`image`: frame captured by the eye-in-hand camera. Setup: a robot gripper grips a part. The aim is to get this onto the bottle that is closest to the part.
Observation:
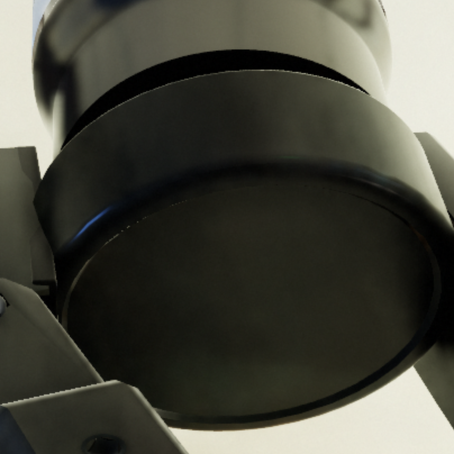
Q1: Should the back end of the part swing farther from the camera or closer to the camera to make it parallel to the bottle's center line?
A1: closer
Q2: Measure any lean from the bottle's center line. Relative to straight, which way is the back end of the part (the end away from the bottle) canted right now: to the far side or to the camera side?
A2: Far side
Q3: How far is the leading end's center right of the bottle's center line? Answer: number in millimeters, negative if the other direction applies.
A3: -0.3
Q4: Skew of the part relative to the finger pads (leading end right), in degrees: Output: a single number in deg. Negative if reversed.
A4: 0
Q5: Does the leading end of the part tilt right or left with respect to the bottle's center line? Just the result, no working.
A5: left
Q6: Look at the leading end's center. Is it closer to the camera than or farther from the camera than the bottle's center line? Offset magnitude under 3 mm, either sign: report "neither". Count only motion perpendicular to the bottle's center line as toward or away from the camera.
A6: neither
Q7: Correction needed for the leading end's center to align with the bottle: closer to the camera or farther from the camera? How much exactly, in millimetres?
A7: closer, 0.4 mm
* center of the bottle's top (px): (225, 187)
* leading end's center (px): (227, 216)
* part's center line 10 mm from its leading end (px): (242, 285)
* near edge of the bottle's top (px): (206, 50)
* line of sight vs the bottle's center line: 43°
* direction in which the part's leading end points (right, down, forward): [-0.01, -0.67, 0.75]
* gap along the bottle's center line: 4.3 mm
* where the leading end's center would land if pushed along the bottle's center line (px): (223, 190)
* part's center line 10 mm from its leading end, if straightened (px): (236, 281)
